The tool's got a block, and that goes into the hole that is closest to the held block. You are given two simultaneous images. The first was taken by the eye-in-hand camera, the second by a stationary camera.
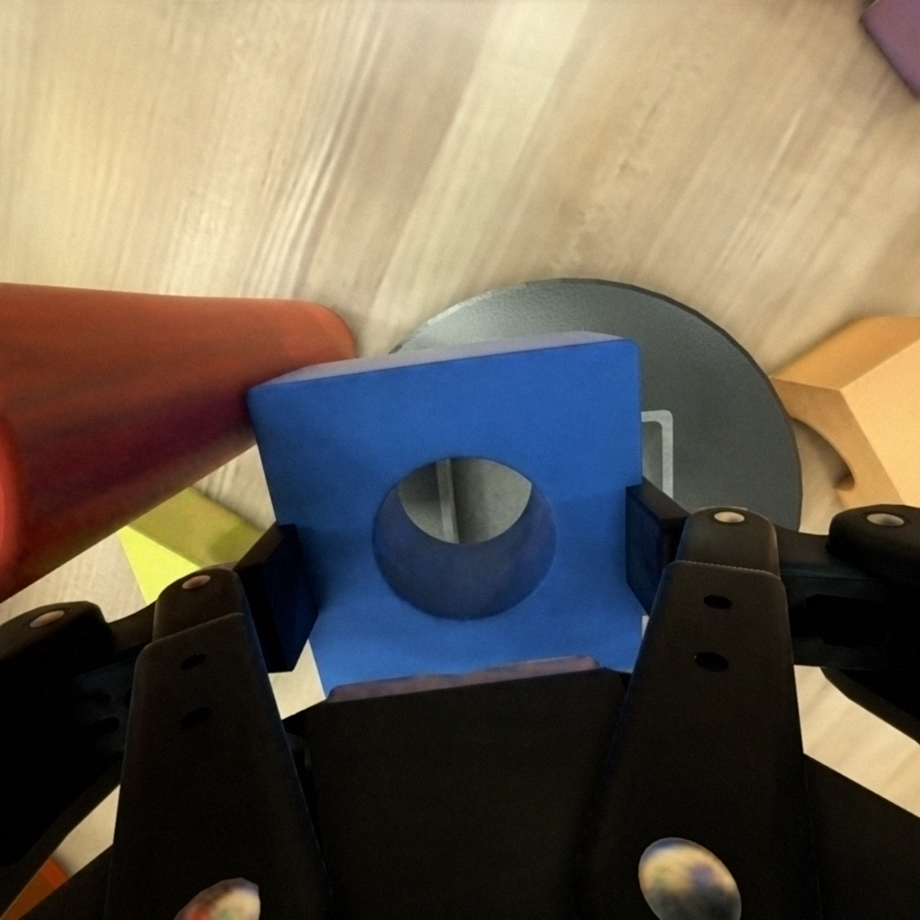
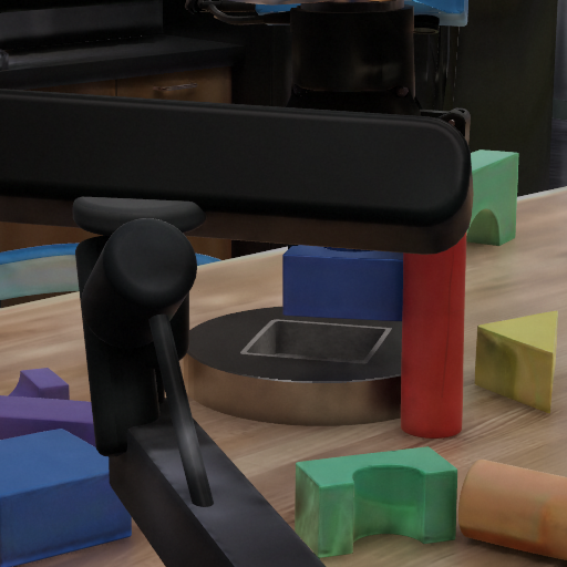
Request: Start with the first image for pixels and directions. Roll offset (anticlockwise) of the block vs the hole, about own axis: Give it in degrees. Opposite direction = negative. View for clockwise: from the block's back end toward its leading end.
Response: 1
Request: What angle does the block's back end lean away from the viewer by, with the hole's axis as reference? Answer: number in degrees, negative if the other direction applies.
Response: 3
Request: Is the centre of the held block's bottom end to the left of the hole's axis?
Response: Yes
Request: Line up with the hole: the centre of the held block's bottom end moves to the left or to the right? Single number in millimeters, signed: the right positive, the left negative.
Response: 25.7
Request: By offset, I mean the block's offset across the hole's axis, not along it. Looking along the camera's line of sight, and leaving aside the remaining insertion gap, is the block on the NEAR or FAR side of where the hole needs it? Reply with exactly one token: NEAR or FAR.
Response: NEAR
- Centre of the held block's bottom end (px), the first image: (462,481)
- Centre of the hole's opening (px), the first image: (557,531)
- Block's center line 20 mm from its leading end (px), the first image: (463,509)
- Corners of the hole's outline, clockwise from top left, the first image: (442,440), (663,419), (662,614), (464,629)
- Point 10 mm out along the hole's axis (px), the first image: (562,543)
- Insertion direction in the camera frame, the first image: [0.02, -0.26, 0.96]
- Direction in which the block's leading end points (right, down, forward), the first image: [0.00, -0.30, 0.95]
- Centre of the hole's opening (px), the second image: (317,340)
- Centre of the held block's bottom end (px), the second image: (353,305)
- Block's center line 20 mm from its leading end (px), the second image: (353,274)
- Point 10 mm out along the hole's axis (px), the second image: (317,325)
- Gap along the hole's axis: 35.2 mm
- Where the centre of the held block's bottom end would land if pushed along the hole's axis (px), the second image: (352,359)
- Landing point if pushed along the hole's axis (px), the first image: (464,451)
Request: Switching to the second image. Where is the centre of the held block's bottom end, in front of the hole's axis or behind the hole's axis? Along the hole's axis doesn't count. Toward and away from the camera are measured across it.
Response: In front
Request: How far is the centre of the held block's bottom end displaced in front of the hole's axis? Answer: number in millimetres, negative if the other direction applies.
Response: 39.7
